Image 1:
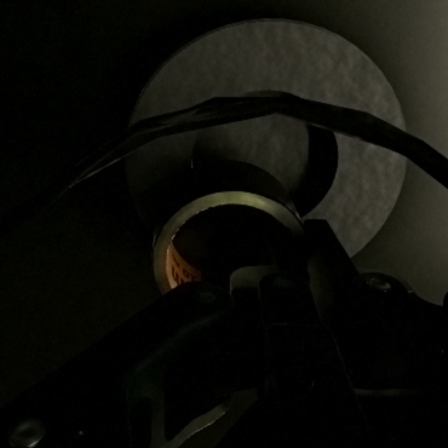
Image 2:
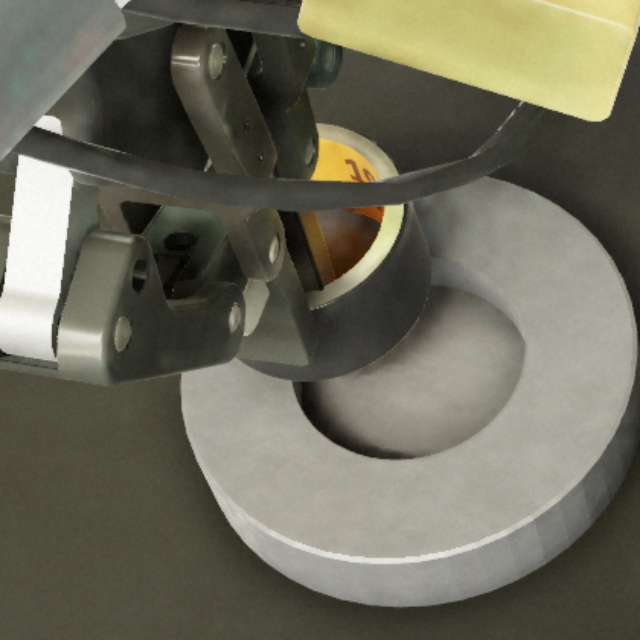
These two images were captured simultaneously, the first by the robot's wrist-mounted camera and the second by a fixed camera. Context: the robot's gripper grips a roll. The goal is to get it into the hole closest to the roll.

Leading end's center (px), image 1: (224, 225)
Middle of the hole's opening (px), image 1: (264, 162)
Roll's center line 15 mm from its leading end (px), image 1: (227, 246)
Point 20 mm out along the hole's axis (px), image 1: (273, 183)
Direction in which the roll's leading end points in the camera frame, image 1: [0.04, -0.28, 0.96]
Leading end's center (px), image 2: (319, 285)
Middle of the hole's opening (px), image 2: (406, 355)
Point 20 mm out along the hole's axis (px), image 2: (388, 300)
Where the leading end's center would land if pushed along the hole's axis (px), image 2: (321, 289)
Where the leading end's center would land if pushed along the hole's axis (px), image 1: (224, 223)

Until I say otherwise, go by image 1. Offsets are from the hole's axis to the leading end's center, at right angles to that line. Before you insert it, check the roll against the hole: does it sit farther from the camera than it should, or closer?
Farther

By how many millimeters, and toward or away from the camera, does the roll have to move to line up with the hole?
17.9 mm toward the camera.

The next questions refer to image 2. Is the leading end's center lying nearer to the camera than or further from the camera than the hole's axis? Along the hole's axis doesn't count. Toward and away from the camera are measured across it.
Further

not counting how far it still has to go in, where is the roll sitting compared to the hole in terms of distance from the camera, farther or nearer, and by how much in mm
farther, 22.3 mm

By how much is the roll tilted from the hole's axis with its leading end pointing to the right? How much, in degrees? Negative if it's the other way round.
1
